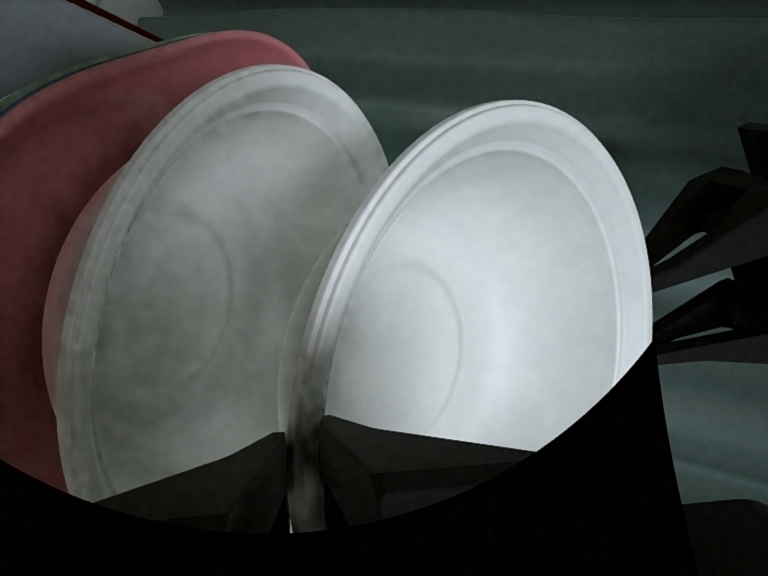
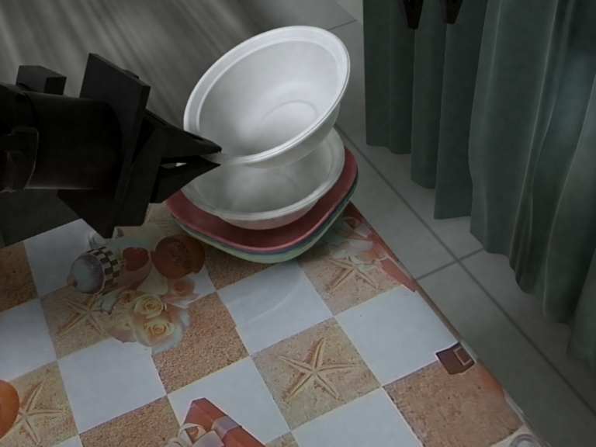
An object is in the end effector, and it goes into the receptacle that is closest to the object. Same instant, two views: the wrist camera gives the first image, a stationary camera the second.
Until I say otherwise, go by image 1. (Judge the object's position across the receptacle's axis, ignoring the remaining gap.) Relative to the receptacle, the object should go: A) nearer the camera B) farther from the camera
A
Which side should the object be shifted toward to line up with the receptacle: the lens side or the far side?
the lens side
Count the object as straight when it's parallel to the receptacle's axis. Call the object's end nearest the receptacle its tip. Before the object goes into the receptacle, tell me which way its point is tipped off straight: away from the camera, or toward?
Away
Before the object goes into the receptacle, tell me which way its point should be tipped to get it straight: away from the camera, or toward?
Toward
